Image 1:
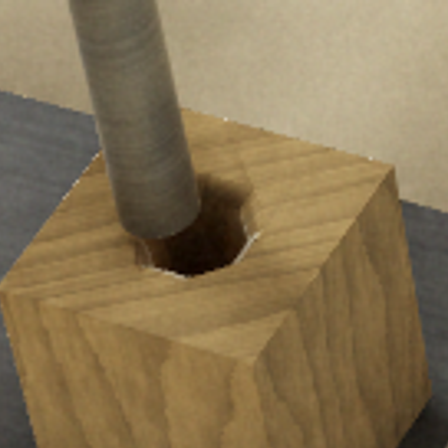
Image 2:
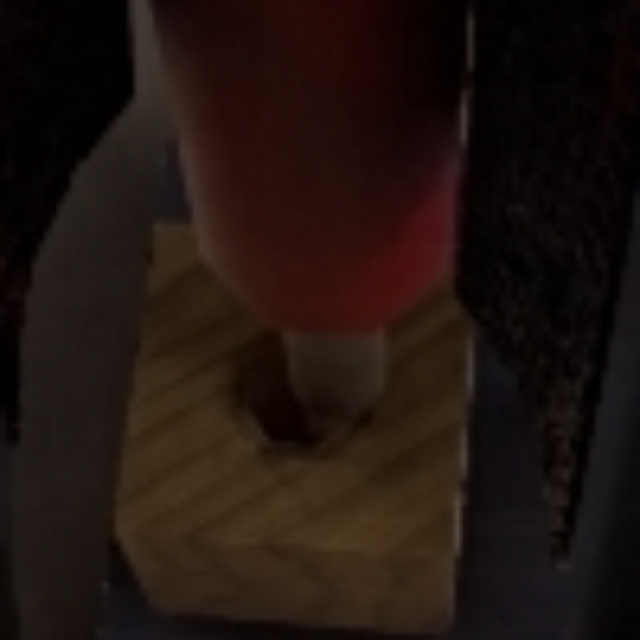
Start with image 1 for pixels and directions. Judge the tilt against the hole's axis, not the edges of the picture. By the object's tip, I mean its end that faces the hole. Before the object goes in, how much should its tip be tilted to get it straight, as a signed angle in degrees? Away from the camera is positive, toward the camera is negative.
+2°
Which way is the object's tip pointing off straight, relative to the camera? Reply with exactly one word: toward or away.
toward
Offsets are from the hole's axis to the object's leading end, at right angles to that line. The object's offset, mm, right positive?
-3 mm
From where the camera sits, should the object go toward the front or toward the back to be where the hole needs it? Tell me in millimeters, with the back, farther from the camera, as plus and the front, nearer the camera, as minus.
-1 mm
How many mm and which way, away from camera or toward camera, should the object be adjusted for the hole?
1 mm toward the camera.
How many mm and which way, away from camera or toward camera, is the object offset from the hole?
1 mm away from the camera.
